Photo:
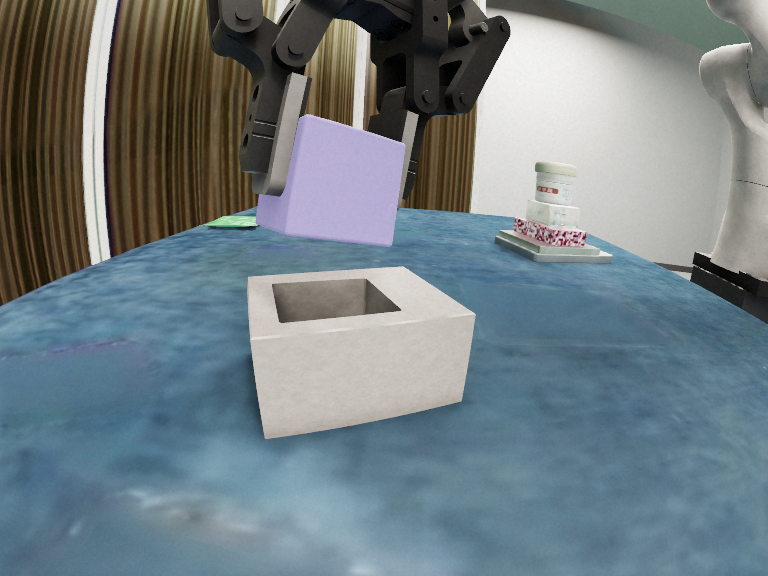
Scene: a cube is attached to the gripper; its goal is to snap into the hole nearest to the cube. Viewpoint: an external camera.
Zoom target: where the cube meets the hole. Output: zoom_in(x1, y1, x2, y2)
zoom_in(120, 130, 450, 460)
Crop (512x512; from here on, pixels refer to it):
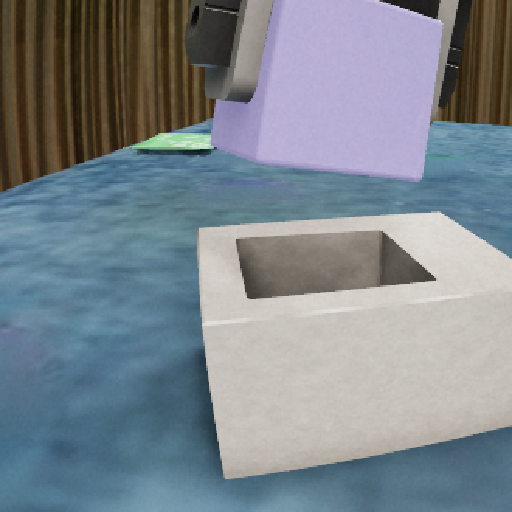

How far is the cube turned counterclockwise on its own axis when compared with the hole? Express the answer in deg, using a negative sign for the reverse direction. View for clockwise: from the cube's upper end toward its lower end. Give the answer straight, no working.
14

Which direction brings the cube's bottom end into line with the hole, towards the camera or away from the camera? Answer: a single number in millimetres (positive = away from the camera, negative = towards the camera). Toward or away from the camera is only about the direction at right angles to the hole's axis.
8

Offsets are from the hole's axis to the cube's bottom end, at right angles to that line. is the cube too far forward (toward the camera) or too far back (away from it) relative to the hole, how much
too far forward, 8 mm

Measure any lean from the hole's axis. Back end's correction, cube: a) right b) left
b

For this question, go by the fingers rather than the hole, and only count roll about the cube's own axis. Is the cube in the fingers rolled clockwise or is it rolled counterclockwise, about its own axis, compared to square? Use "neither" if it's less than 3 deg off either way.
neither

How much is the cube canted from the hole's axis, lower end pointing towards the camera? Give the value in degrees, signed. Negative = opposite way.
7

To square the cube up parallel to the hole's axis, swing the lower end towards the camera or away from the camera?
away

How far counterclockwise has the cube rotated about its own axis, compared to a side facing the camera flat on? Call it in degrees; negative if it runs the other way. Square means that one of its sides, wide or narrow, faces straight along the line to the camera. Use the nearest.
26

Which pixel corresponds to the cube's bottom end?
[307, 162]

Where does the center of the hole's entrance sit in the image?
[325, 257]

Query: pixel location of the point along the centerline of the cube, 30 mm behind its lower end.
[330, 30]

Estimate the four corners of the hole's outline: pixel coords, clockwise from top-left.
[232, 239], [381, 228], [438, 280], [247, 299]

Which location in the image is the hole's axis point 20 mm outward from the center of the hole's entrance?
[325, 179]

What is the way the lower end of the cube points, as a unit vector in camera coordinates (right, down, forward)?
[-0.17, 0.97, 0.18]

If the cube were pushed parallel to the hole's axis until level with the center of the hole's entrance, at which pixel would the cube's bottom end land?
[308, 269]

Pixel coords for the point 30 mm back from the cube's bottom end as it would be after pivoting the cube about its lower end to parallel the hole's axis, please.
[310, 27]
